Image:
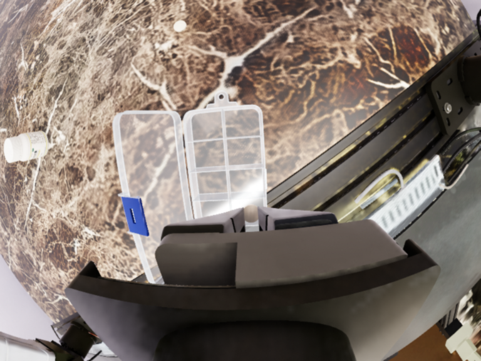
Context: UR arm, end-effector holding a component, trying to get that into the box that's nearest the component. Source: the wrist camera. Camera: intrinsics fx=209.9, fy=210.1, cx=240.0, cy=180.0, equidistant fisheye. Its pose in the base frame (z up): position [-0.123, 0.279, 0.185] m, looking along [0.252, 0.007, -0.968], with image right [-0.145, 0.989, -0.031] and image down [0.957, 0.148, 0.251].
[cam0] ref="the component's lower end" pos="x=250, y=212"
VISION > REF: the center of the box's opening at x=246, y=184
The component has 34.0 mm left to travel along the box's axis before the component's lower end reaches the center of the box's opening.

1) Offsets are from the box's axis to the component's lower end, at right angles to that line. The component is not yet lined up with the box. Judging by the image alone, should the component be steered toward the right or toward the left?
Toward the left
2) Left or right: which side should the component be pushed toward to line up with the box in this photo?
left
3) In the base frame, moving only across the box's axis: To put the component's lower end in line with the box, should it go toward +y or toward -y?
-y
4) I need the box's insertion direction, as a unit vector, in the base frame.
[0.00, 0.00, -1.00]
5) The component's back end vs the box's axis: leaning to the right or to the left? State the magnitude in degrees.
Hard to tell from this view: probably between 16° left and 23° right. I'd look again from closer, or from another side.
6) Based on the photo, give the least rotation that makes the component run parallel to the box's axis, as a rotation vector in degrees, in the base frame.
[0, 7, 0]
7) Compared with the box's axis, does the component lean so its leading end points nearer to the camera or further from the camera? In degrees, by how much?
Unclear from this view: somewhere between 17° nearer and 23° further. A closer look or another angle would help.
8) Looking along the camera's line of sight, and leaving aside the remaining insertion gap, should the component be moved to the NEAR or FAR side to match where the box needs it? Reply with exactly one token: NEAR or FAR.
NEAR
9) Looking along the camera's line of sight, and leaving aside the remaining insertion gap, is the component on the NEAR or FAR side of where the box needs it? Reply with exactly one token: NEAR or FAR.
FAR
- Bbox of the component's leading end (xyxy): [241, 203, 259, 220]
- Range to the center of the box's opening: 16.9 cm
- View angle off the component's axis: 16°
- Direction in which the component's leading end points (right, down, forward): [0.01, -0.13, 0.99]
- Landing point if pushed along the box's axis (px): x=250, y=196
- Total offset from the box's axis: 11 mm
